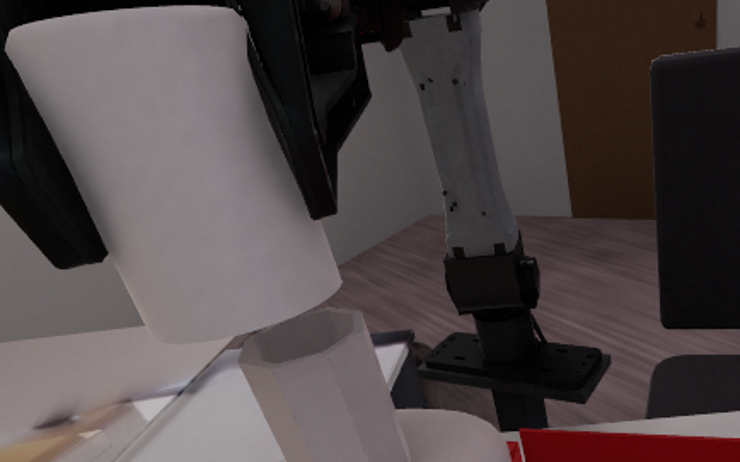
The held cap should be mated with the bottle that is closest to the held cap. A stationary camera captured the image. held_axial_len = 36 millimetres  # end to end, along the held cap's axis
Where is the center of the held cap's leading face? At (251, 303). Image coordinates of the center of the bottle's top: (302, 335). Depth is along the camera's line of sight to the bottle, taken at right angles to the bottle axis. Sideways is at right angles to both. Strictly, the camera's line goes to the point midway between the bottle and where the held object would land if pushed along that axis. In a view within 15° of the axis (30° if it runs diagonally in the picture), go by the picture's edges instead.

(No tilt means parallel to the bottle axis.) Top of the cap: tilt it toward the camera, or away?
Toward

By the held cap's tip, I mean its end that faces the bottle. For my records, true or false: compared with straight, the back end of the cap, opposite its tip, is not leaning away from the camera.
False

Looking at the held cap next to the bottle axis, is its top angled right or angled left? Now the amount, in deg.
right, 1°

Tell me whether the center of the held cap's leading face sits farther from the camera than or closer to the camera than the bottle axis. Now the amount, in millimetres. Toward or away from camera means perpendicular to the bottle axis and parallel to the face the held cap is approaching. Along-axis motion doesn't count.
closer, 6 mm

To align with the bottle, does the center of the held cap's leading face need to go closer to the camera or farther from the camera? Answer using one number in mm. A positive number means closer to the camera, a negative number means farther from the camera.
-6
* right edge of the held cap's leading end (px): (340, 277)
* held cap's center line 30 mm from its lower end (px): (156, 79)
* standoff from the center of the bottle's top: 10 mm
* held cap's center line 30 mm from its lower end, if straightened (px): (151, 80)
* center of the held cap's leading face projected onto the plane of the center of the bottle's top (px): (276, 359)
